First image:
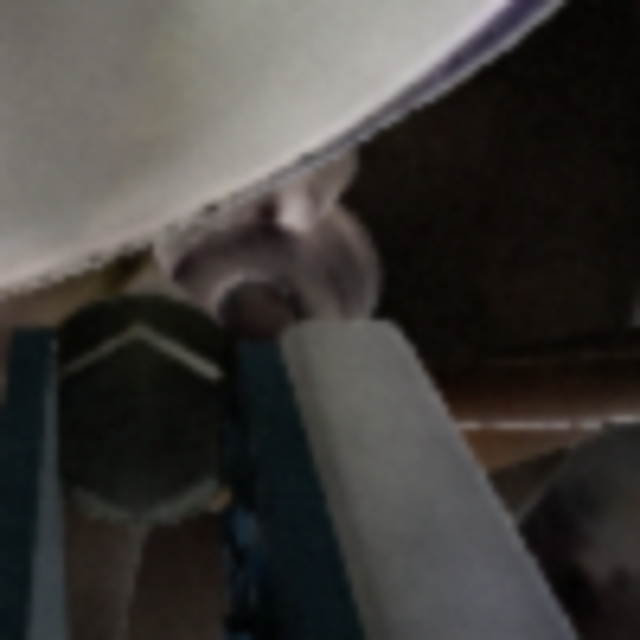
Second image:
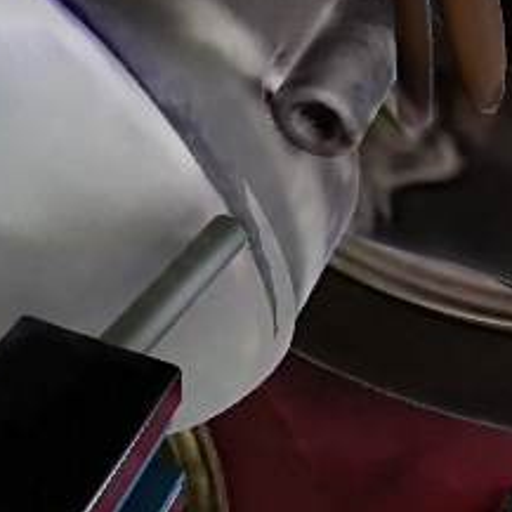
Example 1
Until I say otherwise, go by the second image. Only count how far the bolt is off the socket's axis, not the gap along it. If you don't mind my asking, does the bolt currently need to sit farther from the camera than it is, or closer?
closer
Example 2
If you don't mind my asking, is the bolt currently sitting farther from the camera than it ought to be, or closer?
farther
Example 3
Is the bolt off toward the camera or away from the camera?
away from the camera
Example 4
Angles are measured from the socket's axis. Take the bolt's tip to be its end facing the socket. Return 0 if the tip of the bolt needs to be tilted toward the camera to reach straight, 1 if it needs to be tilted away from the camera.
0
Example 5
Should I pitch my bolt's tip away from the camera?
No.
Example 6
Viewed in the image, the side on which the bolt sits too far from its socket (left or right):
Left
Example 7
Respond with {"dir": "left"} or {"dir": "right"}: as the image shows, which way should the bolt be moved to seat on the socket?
{"dir": "right"}
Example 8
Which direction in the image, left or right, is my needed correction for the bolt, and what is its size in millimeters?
Right, 1.6 mm
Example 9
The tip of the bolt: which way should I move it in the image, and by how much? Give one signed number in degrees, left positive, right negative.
6°
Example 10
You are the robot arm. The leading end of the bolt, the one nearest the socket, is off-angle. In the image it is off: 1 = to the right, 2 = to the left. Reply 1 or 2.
1
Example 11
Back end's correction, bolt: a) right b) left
a
